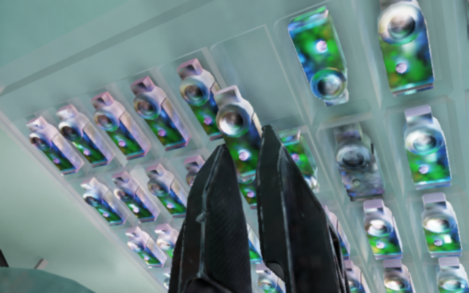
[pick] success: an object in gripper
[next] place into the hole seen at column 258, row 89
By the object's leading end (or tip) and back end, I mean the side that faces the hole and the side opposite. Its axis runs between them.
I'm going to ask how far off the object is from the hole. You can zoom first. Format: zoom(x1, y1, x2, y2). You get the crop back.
zoom(120, 0, 390, 270)
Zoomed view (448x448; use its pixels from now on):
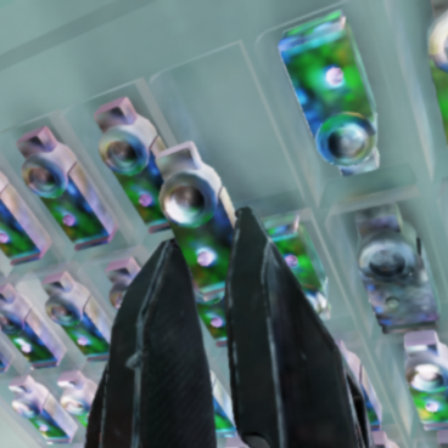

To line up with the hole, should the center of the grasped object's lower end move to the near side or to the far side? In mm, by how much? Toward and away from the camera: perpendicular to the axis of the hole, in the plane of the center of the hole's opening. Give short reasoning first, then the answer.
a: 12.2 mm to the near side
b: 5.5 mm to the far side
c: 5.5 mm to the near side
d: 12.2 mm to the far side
Leading end at (205, 214), hole at (229, 148)
Gap along the axis ≈ 8.9 mm
Pushed straight in, it lands at (214, 191)
Its miss has a component of 45.5 px to the far side
Scale that way ≈ 3.73 px/mm
Offset = 45.5 / 3.73 = 12.2 mm
Answer: a

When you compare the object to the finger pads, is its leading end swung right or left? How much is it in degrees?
0°

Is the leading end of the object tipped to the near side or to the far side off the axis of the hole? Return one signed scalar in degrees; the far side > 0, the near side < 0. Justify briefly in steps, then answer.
If it were straight, the object would be seen about 39° from end-on
It's seen about 24° from end-on
Its back end leans 39 - 24 = 15° to the near side, so its leading end points to the far side
Answer: 15
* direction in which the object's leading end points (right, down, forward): [0.17, -0.42, 0.89]
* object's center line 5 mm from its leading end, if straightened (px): (200, 227)
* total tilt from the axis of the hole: 15°
